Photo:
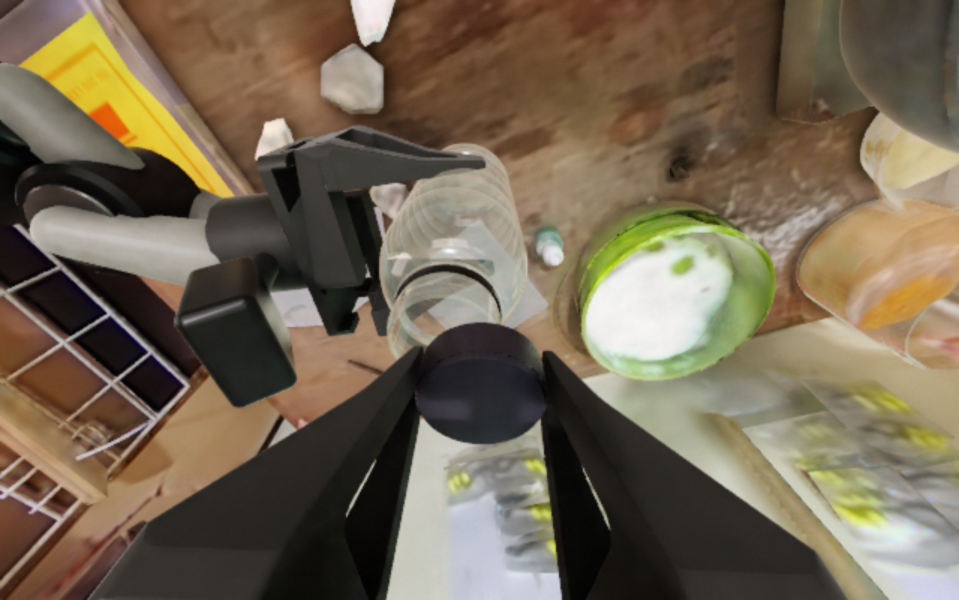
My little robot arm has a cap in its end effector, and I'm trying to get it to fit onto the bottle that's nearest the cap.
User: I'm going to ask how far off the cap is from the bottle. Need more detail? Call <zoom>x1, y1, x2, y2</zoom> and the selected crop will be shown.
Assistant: <zoom>340, 220, 630, 510</zoom>
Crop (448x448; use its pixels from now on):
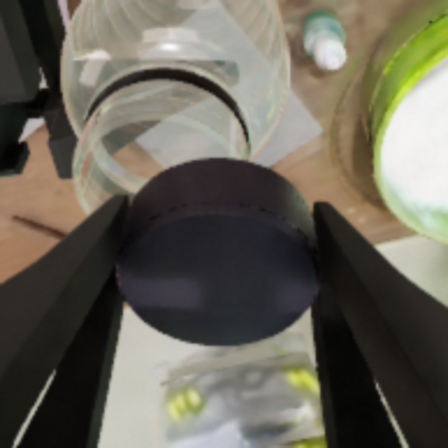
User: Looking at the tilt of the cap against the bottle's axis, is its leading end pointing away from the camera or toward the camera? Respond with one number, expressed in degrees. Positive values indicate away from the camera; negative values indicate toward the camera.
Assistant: 0
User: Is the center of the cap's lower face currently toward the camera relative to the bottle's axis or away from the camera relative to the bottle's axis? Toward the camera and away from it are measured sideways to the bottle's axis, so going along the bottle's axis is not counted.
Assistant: Away
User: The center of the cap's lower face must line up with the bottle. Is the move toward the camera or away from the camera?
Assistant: Toward
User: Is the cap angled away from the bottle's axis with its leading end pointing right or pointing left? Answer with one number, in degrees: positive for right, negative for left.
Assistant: 1
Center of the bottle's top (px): (160, 187)
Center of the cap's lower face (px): (219, 232)
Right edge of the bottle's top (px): (247, 193)
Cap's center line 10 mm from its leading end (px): (218, 270)
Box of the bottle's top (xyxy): [72, 112, 247, 250]
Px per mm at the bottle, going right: 4.8
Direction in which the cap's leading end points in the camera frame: [0.02, -0.54, 0.84]
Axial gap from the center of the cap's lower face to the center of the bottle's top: 6.2 mm
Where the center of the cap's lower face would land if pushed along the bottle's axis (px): (219, 212)
